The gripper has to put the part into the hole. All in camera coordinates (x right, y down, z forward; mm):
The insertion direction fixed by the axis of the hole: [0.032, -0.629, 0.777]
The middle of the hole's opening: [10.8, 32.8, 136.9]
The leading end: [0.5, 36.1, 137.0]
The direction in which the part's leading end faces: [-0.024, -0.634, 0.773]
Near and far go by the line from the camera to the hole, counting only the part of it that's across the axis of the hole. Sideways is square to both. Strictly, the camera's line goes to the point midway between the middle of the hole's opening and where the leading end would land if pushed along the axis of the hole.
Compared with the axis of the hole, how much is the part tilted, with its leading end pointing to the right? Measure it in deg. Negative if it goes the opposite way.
-3

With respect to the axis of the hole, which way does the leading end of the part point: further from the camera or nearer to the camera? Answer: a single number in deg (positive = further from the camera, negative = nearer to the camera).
0

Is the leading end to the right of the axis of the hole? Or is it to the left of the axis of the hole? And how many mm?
10.3 mm left

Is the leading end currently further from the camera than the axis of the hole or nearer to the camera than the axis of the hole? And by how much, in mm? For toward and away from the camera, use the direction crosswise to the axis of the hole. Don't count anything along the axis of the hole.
2.4 mm further
